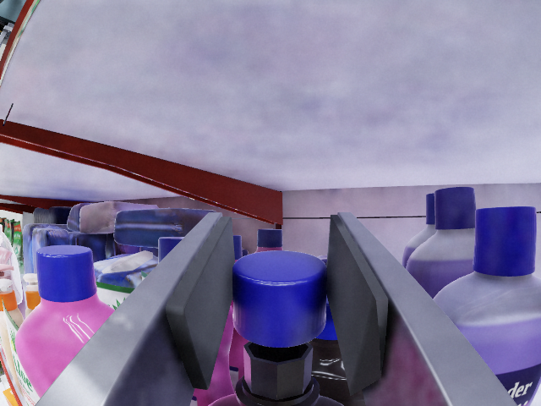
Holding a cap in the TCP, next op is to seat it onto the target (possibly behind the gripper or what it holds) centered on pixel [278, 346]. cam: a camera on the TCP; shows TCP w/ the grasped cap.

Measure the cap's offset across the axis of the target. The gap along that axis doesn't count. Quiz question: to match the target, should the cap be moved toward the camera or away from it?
Away from it
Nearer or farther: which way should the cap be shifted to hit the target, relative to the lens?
Farther
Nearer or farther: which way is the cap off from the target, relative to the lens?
Nearer
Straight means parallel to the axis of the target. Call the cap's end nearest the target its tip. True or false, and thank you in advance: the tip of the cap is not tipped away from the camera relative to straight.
False
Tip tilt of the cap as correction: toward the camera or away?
As correction, the tip should be tilted 11° toward the camera.
